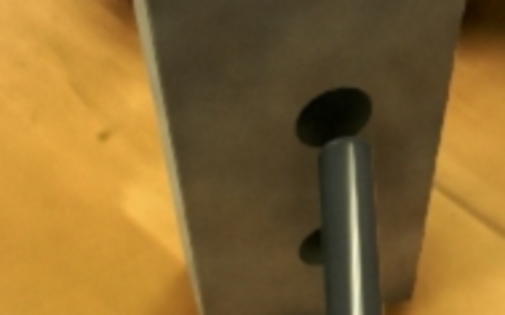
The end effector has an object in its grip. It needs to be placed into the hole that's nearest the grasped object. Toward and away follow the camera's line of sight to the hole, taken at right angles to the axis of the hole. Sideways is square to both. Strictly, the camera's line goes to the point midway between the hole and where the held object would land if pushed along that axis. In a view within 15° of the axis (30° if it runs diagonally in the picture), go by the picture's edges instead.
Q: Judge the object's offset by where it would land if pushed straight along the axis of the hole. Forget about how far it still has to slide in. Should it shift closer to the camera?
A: No

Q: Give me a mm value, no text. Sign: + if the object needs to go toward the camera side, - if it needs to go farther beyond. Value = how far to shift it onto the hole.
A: -4

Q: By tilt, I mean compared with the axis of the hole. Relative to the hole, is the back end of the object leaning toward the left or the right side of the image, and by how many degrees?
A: Toward the left side, 16 degrees

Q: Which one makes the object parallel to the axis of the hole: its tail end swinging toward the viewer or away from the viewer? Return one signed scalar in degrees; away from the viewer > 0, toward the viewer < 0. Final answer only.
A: -9

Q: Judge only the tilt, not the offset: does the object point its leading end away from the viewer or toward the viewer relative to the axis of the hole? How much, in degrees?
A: 9° toward
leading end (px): (345, 146)
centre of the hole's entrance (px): (333, 118)
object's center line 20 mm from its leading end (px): (350, 235)
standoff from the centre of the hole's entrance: 11 mm
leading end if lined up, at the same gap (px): (349, 156)
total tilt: 18°
